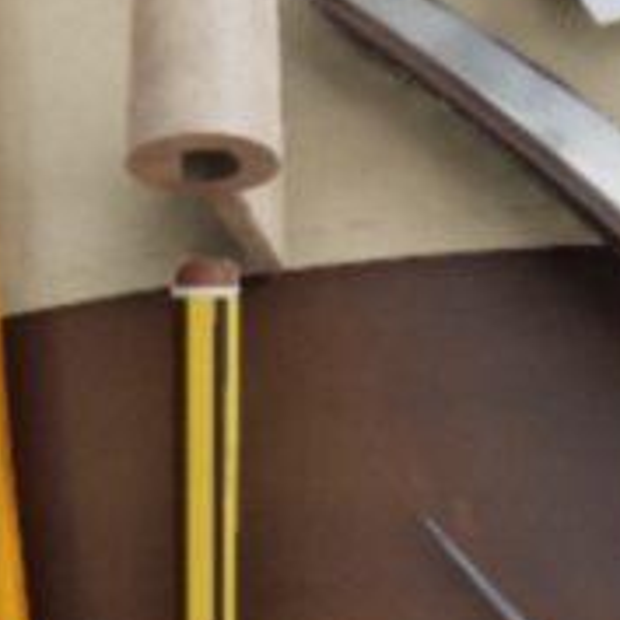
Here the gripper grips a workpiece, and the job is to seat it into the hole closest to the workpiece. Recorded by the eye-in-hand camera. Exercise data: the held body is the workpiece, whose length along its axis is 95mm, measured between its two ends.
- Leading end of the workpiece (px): (205,258)
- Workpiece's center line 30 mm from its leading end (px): (204,534)
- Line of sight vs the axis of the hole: 65°
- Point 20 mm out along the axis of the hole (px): (202,355)
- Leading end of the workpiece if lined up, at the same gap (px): (202,242)
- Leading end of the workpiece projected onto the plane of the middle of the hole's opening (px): (205,186)
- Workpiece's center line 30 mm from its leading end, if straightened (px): (206,548)
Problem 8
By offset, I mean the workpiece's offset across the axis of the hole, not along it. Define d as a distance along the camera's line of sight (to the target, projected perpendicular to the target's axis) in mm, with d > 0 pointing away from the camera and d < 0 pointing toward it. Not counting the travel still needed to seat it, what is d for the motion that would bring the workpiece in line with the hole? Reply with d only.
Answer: -5.0
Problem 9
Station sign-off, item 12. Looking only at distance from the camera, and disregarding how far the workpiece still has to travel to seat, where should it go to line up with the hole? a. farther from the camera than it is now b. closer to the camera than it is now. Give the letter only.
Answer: b
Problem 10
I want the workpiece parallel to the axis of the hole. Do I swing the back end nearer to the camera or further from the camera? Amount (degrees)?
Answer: Nearer, 19°
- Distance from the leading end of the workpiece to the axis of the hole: 5.0 mm
